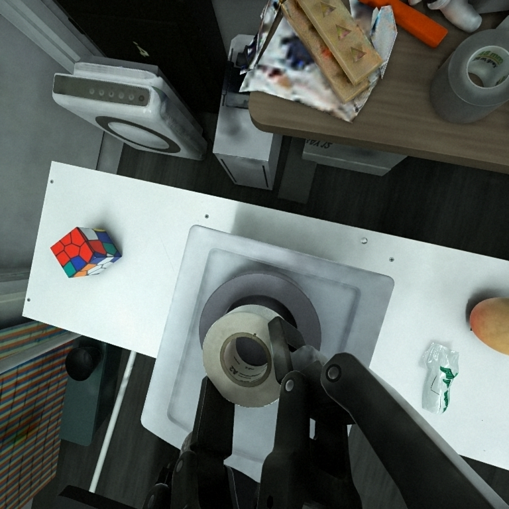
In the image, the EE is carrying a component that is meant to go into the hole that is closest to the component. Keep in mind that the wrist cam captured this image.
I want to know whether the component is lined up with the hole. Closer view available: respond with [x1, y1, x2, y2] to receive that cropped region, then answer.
[190, 260, 340, 410]
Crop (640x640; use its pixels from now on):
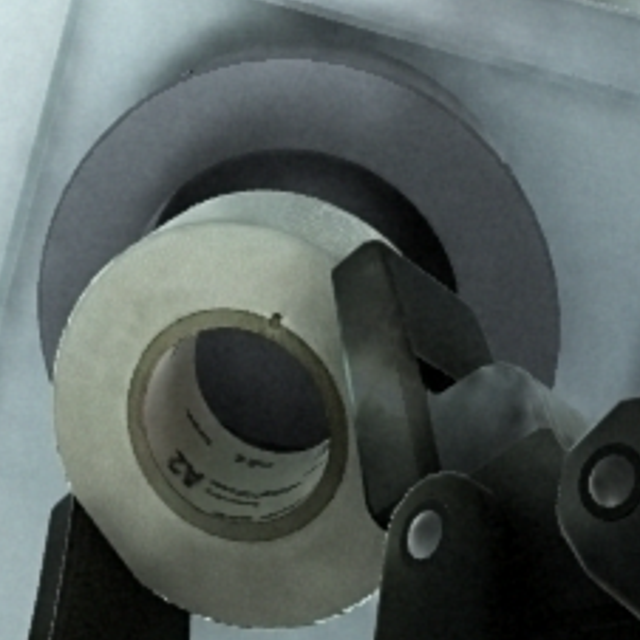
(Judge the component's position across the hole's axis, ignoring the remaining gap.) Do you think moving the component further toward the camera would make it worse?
No
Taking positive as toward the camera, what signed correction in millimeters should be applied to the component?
+0.9 mm
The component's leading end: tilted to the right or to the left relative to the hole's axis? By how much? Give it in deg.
right, 8°
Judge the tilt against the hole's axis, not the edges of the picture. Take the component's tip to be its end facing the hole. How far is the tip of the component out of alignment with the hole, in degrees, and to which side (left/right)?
8 degrees, right
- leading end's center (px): (274, 367)
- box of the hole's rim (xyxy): [124, 148, 461, 483]
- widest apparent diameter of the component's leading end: 370 px
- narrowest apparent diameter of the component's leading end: 328 px
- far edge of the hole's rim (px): (242, 473)
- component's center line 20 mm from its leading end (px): (233, 425)
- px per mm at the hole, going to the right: 5.9
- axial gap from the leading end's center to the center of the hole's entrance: 18.9 mm
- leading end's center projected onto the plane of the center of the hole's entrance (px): (288, 321)
